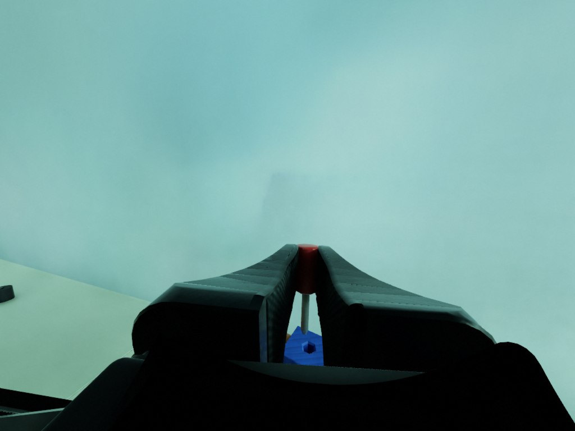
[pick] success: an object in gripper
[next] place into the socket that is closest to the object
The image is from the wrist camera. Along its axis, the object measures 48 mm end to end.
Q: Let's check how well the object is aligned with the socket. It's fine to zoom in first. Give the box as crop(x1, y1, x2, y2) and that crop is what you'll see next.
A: crop(260, 280, 360, 380)
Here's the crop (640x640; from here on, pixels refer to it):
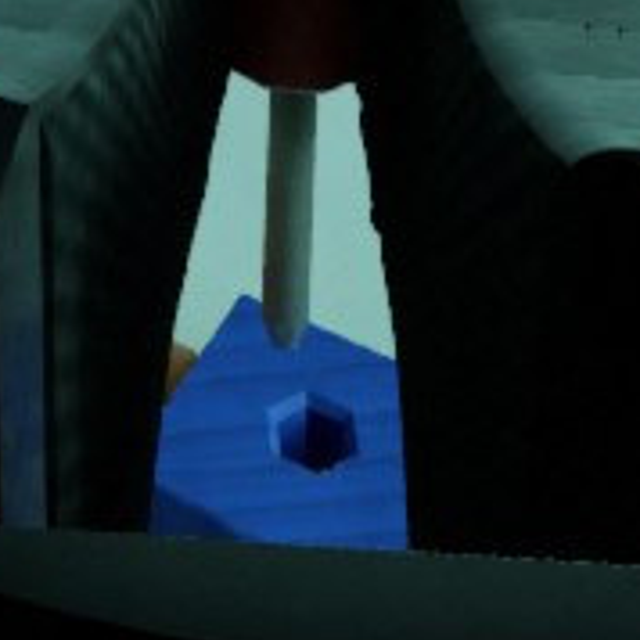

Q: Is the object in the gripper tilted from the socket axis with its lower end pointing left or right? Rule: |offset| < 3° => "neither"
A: neither

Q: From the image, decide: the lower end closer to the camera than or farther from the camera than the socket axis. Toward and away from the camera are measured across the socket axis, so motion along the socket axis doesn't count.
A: Farther

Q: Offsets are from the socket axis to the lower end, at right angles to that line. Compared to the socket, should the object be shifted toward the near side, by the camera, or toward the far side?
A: Toward the near side, 2 mm.

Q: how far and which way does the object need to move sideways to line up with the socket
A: 3 mm right

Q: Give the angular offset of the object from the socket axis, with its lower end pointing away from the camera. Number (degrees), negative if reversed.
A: -9
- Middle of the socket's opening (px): [313, 431]
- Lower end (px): [283, 344]
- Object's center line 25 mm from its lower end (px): [295, 51]
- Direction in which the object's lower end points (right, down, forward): [-0.04, 1.00, 0.01]
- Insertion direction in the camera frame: [-0.03, 0.99, 0.16]

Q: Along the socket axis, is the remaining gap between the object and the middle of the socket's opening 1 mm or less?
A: No
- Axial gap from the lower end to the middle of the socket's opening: 6 mm
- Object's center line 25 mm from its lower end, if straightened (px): [296, 73]
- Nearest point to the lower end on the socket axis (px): [316, 364]
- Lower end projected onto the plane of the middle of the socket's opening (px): [280, 410]
